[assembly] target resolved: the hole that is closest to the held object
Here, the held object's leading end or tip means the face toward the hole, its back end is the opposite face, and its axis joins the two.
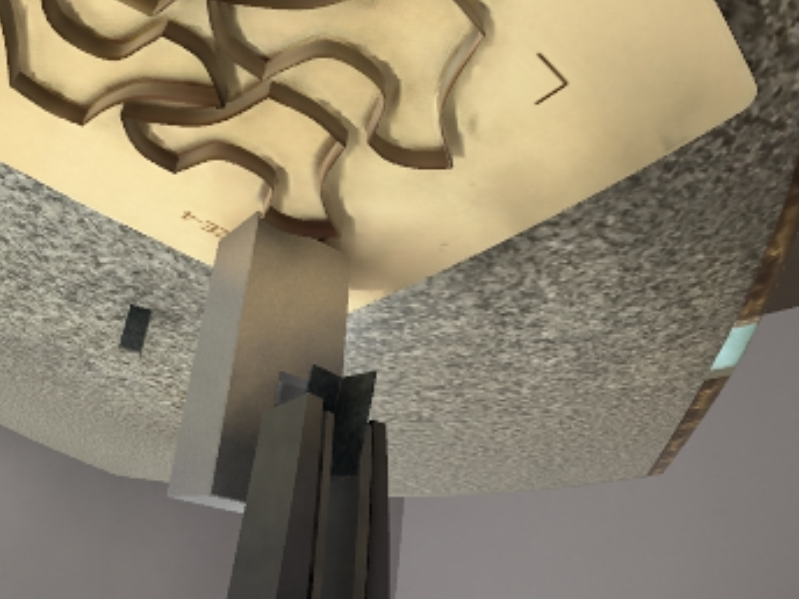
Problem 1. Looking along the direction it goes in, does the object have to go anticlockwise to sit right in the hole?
Yes
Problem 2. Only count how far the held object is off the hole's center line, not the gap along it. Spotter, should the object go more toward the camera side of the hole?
No
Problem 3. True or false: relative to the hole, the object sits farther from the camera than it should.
False
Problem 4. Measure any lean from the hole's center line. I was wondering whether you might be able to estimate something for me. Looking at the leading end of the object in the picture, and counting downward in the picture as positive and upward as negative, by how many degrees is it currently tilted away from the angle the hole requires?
-4.6°
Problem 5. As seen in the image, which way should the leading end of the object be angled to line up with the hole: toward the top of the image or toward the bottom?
bottom
